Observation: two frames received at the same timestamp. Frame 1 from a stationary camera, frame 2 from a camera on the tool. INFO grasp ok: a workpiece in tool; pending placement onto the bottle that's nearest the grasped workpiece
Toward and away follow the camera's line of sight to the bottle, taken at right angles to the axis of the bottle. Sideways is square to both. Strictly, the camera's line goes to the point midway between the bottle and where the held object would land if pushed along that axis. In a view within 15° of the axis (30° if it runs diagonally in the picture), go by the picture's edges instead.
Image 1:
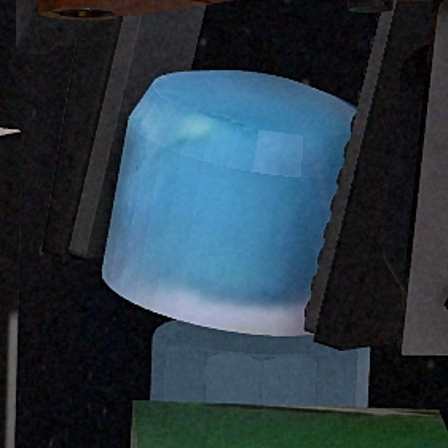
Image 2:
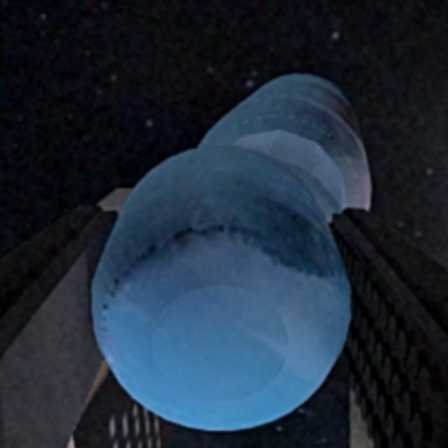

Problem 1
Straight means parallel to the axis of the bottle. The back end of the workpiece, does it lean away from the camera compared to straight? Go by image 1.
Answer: No
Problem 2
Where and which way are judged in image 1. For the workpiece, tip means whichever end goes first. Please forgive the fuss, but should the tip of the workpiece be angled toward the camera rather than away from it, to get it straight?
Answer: Yes
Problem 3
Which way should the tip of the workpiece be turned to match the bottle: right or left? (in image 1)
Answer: Right
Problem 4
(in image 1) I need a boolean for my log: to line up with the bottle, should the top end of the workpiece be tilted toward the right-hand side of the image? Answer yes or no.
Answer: no
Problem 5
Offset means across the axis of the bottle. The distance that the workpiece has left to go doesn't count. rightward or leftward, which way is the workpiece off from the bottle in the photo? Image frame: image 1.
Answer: leftward
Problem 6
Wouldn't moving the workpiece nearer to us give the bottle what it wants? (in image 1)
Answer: Yes
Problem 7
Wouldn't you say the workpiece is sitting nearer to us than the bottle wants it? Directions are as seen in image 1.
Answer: No
